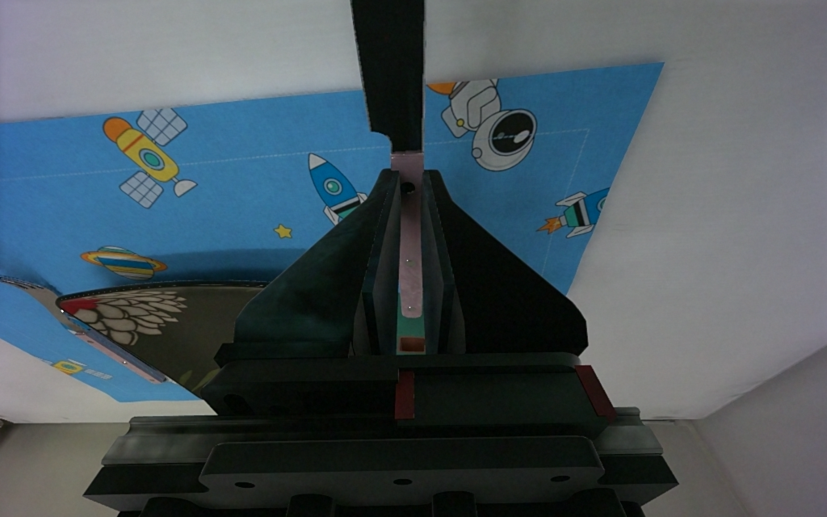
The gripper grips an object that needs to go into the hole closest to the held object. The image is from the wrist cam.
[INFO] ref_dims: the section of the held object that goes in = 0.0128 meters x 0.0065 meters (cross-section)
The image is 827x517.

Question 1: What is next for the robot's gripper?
Tilt the object's tail end 8° away from the camera, pivoting on its leading end. Move the object 5.2 mm towards the camera. Then guide it straight in.
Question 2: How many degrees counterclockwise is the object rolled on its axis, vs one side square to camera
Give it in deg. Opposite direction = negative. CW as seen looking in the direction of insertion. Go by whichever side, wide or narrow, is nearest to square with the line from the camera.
-4
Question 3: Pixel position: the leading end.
[412, 313]
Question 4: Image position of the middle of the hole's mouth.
[412, 344]
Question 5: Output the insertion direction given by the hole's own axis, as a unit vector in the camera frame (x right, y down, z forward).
[0.02, 0.73, 0.68]
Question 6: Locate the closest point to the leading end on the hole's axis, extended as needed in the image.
[411, 320]
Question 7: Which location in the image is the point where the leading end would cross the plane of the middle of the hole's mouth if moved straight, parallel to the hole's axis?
[413, 337]
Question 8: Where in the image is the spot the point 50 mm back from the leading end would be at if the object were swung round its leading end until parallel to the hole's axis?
[409, 258]
